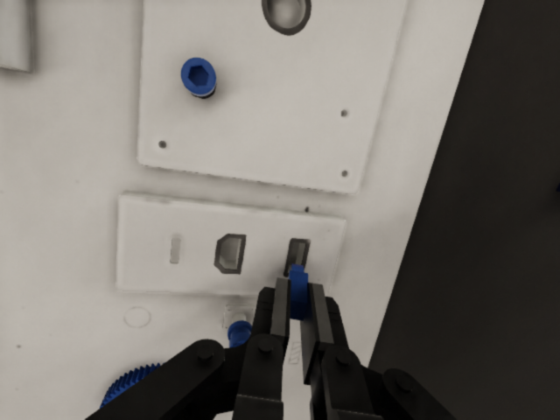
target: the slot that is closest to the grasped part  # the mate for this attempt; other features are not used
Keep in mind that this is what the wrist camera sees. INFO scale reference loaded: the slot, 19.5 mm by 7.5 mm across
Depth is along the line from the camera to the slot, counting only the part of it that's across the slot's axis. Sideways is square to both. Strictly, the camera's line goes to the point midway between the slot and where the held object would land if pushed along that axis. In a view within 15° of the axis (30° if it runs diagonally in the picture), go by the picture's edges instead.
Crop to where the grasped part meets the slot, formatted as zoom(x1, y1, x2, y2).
zoom(230, 230, 340, 340)
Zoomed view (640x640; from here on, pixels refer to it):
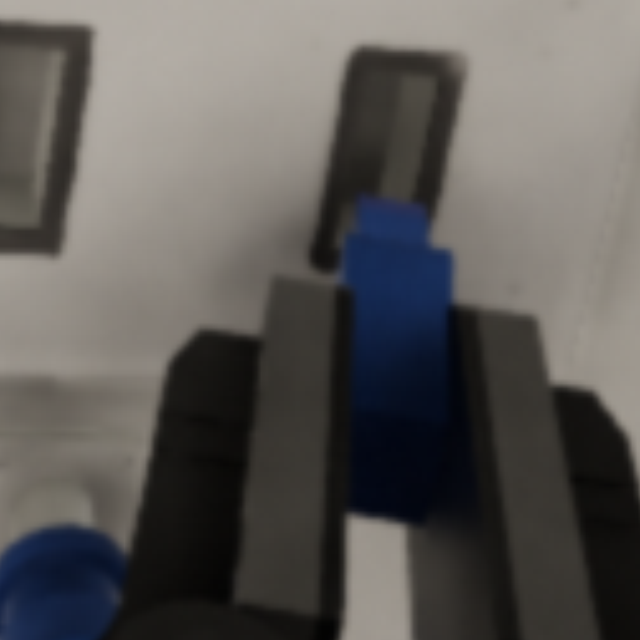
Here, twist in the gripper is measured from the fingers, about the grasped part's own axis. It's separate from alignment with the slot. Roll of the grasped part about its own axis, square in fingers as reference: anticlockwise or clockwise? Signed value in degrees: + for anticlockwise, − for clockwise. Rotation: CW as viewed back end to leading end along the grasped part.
0.0
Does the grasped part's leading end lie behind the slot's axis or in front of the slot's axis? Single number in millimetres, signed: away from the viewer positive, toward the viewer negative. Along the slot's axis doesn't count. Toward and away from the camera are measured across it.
6.4
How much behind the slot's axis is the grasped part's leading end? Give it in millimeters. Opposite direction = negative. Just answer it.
6.4
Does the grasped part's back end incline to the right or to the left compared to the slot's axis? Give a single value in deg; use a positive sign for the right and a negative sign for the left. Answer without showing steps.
-11.9
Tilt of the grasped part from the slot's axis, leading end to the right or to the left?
right
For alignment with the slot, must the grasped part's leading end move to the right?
yes
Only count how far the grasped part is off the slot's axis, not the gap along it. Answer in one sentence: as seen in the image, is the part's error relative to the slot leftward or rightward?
Its error is leftward.
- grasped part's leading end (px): (373, 287)
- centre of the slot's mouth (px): (387, 165)
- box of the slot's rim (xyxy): [332, 69, 444, 257]
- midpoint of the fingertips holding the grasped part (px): (381, 440)
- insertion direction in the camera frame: [-0.20, -0.29, 0.94]
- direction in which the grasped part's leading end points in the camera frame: [0.02, -0.30, 0.96]
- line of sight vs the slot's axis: 30.9 degrees
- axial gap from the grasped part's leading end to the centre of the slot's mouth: 7.4 mm
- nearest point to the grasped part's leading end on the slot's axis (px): (408, 201)
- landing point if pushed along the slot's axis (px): (354, 247)
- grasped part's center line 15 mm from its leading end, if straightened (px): (418, 379)
